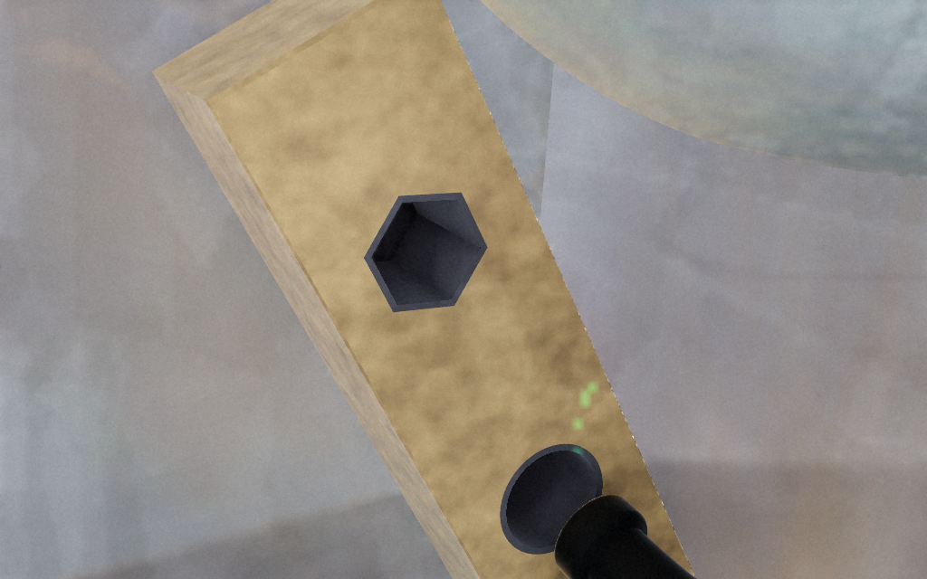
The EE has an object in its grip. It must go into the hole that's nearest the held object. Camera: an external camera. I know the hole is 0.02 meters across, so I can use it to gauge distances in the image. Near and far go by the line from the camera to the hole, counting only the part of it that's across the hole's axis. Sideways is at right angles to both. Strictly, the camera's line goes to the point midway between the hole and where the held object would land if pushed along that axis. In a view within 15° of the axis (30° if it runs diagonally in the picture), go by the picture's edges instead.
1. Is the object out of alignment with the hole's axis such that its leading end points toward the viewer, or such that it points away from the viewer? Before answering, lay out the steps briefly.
If it were straight, the object would be seen about 45° from end-on
It's seen about 59° from end-on
Its tail end leans 59 - 45 = 14° away from the viewer, so its leading end points toward the viewer
=> Toward

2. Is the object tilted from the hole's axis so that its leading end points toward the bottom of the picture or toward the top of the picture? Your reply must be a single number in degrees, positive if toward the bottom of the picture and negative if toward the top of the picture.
-4
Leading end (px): [588, 530]
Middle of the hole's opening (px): [552, 499]
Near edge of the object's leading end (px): [568, 514]
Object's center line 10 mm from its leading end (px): [625, 565]
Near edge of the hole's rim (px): [521, 473]
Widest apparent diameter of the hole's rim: 107 px
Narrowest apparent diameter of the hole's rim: 79 px
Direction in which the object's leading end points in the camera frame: [-0.56, -0.47, 0.68]
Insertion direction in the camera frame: [-0.47, -0.29, 0.83]

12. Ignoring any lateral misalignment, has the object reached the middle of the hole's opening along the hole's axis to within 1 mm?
No
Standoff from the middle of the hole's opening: 13.0 mm
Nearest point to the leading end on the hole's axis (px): [590, 531]
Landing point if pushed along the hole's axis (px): [550, 498]
